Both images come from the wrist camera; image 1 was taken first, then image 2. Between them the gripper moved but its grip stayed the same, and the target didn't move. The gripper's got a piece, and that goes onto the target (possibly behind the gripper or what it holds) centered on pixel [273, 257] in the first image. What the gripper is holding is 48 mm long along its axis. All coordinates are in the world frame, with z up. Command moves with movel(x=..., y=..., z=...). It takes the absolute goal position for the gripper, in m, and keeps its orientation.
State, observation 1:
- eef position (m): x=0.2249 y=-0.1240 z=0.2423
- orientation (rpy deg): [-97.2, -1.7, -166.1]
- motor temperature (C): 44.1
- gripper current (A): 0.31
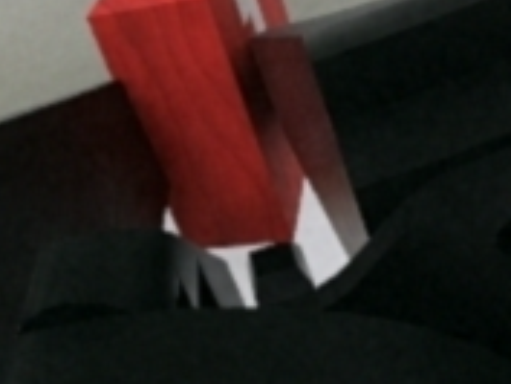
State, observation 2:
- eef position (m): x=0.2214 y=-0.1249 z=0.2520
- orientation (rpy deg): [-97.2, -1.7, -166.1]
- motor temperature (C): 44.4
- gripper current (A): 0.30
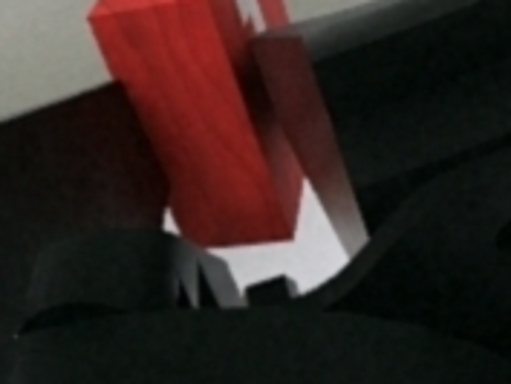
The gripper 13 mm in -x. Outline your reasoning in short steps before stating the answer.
Now at x=0.2214 y=-0.1249 z=0.2520
Move by x=-0.0130 y=0.0000 z=0.0000
x: 0.2214 - 0.0130 = 0.2084
y: -0.1249 + 0.0000 = -0.1249
z: 0.2520 + 0.0000 = 0.2520
Final answer: movel(x=0.2084, y=-0.1249, z=0.2520)
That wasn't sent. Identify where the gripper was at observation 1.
x=0.2249 y=-0.1240 z=0.2423
